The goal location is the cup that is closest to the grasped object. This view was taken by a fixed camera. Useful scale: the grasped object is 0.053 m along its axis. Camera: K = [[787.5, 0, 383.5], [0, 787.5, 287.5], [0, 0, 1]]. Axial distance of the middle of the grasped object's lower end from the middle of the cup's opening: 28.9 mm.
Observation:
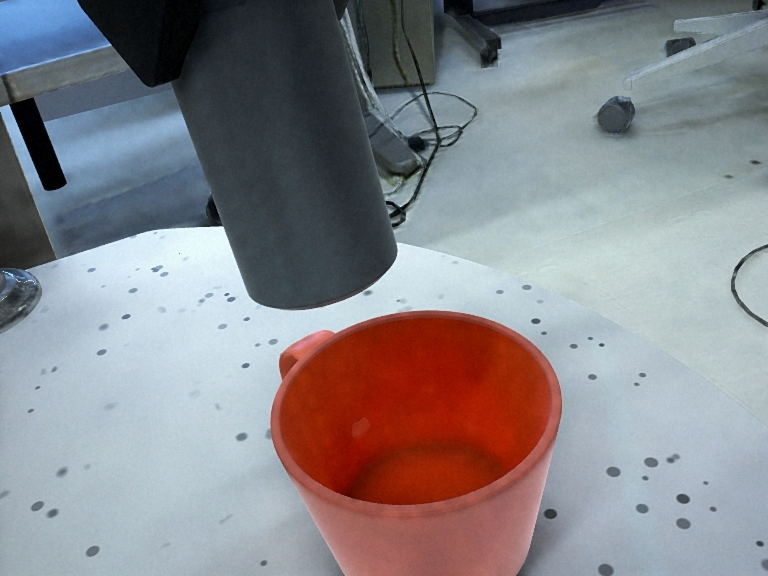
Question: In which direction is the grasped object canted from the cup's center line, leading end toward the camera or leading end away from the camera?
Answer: Toward
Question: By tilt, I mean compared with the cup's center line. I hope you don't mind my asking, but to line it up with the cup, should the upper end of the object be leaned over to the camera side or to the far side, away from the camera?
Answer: Camera side
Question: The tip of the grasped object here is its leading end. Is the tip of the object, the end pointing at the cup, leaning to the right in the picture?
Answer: Yes
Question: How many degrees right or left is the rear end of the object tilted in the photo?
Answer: 6° left.
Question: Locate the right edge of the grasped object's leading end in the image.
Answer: (398, 257)
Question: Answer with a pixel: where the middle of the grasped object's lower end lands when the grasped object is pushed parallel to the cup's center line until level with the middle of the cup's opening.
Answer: (349, 395)
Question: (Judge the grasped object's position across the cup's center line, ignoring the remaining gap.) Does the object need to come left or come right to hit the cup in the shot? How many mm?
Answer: Right, 12.6 mm
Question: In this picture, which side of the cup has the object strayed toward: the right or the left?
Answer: It has strayed toward the left.
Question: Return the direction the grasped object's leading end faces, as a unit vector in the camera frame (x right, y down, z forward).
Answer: [0.24, 0.87, 0.43]
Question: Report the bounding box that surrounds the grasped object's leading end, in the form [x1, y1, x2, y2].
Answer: [252, 243, 398, 316]
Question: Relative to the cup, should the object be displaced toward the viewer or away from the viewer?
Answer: Toward the viewer
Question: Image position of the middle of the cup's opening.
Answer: (413, 395)
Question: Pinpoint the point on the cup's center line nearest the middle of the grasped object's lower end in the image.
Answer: (396, 275)
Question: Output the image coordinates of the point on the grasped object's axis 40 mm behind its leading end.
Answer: (256, 55)
